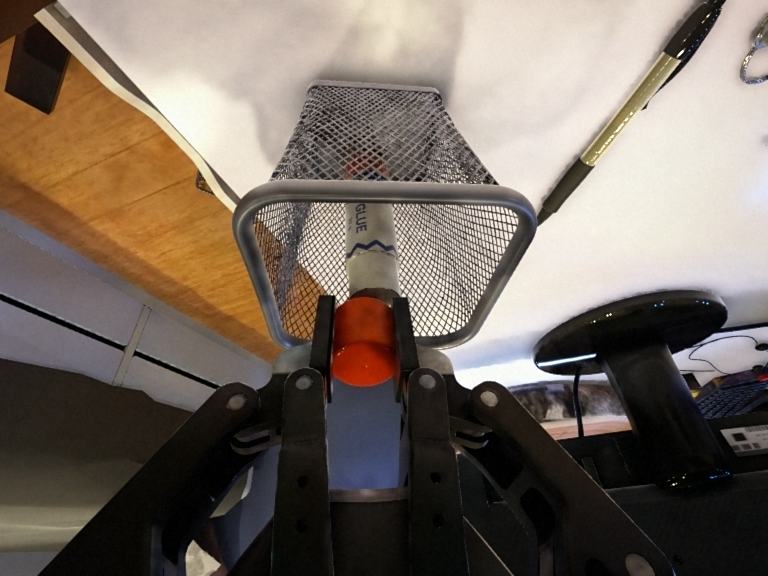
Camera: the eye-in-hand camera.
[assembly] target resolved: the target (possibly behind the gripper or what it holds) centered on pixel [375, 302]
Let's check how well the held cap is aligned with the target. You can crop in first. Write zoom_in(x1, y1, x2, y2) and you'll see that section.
zoom_in(280, 290, 440, 450)
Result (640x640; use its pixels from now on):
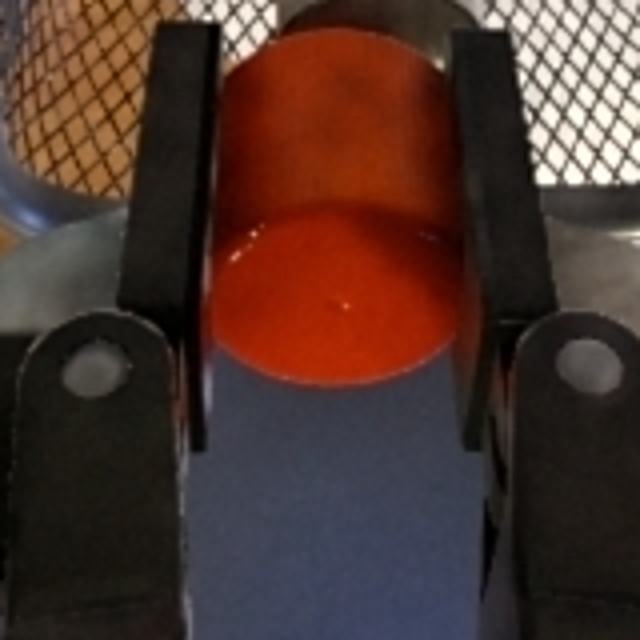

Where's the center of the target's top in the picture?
[380, 48]

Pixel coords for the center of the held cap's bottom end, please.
[334, 124]

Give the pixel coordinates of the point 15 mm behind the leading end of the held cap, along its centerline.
[337, 228]

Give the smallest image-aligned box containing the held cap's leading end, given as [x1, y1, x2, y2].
[208, 27, 459, 210]

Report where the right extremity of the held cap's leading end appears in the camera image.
[459, 117]

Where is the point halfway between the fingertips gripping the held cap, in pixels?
[335, 91]

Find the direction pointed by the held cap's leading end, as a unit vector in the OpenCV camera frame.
[-0.06, -0.62, 0.78]

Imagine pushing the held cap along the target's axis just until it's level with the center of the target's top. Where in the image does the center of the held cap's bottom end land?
[332, 50]

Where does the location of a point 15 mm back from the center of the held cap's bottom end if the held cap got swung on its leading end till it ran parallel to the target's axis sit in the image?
[339, 251]

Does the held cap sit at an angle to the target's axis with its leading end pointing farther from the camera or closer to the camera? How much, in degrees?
15° farther

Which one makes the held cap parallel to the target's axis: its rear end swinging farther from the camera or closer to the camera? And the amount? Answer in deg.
15° farther

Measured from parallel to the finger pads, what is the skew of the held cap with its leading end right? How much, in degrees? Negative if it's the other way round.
0

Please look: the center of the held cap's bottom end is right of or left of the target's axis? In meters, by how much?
0.0054 m left
